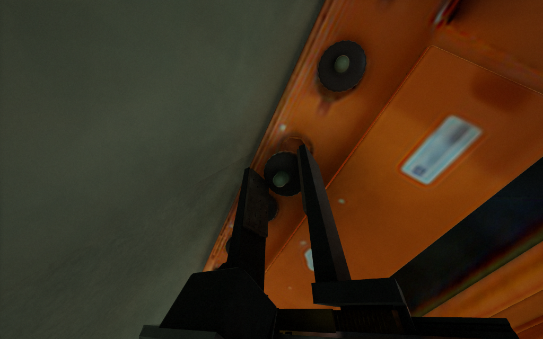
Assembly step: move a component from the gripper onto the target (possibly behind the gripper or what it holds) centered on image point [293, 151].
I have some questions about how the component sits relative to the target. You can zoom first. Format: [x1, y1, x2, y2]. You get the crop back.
[240, 110, 340, 210]
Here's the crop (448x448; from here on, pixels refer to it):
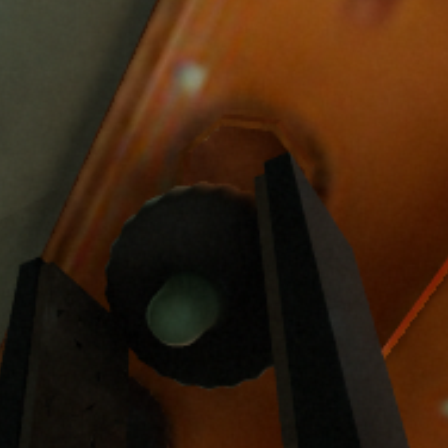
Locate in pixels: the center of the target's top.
(240, 188)
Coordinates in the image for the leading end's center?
(212, 280)
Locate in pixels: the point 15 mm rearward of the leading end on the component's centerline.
(188, 304)
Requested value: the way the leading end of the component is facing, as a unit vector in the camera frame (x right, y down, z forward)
[0.35, -0.25, 0.90]
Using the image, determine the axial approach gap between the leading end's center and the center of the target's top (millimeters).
33.2 mm
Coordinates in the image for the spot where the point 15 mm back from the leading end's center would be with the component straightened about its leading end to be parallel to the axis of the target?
(191, 310)
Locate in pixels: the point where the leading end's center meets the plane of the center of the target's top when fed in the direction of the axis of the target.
(247, 230)
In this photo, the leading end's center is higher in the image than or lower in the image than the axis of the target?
lower
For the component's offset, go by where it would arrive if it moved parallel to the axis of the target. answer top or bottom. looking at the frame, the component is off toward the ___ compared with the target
bottom
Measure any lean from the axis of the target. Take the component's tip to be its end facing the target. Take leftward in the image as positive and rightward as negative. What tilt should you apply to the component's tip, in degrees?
2°
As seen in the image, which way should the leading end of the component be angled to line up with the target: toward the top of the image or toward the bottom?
top
